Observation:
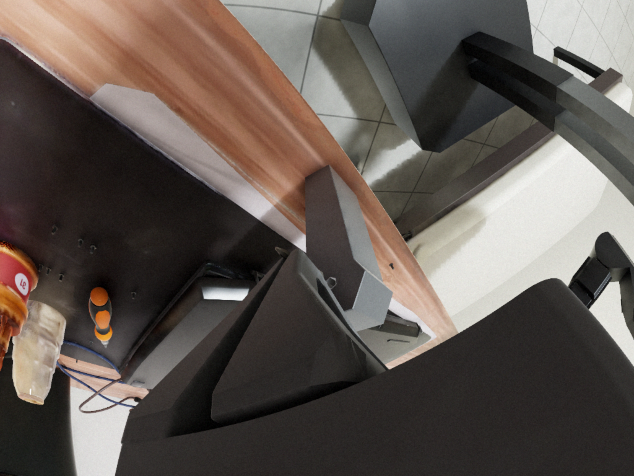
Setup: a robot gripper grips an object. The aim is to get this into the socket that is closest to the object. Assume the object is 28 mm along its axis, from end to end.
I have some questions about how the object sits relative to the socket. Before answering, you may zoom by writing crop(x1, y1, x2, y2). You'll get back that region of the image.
crop(250, 210, 350, 310)
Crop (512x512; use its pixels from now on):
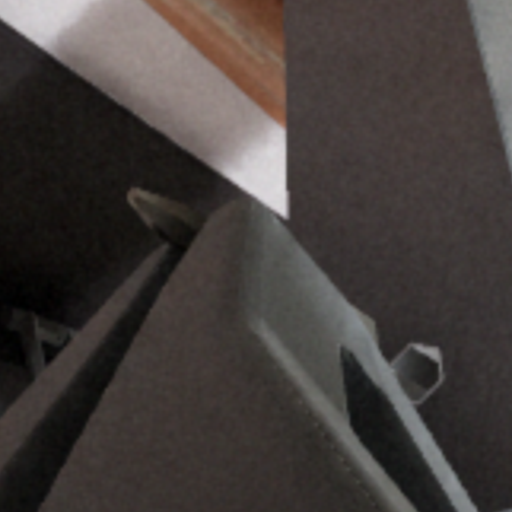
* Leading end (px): (355,340)
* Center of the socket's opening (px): (414,373)
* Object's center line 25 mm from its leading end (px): (159,212)
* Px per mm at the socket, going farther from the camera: 9.7
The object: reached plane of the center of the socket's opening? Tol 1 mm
No
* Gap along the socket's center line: 5.7 mm
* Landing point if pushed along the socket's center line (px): (393,363)
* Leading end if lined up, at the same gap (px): (377,351)
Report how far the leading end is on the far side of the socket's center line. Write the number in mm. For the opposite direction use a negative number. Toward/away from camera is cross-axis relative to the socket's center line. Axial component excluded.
2.5
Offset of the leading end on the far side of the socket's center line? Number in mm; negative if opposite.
2.5
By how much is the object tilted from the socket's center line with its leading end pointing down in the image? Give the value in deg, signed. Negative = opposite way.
2
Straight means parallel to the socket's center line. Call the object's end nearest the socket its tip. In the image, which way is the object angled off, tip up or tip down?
Tip down
